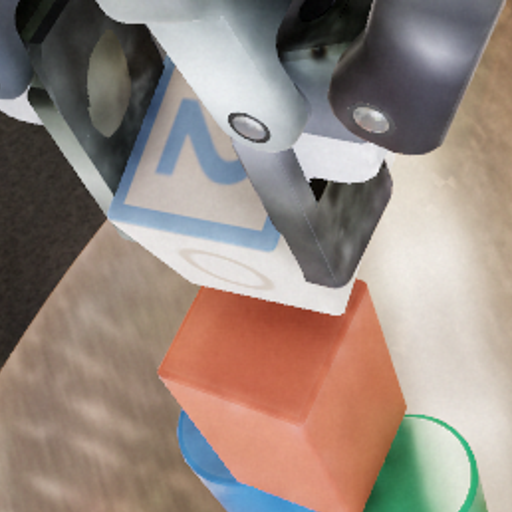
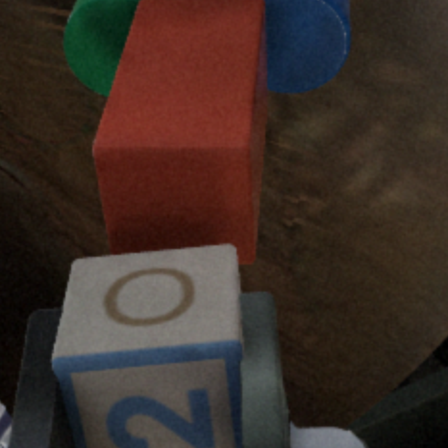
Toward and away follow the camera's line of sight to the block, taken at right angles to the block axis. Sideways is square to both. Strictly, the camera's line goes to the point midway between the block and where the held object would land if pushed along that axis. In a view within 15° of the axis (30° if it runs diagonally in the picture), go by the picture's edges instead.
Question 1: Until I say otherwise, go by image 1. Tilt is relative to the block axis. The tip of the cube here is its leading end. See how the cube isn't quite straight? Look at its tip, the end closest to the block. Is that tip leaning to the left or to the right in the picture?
Right
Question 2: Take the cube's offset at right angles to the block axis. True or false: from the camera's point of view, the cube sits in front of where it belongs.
False
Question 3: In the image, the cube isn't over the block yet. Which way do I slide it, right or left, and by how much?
Left, 13.0 mm
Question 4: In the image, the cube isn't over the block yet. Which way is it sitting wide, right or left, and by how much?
Right, 13.0 mm
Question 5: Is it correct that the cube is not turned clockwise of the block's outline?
Yes
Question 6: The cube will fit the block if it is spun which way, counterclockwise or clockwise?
clockwise
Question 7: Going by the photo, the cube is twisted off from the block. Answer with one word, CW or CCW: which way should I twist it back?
CW
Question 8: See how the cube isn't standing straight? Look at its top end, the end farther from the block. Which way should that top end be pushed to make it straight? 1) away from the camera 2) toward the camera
1
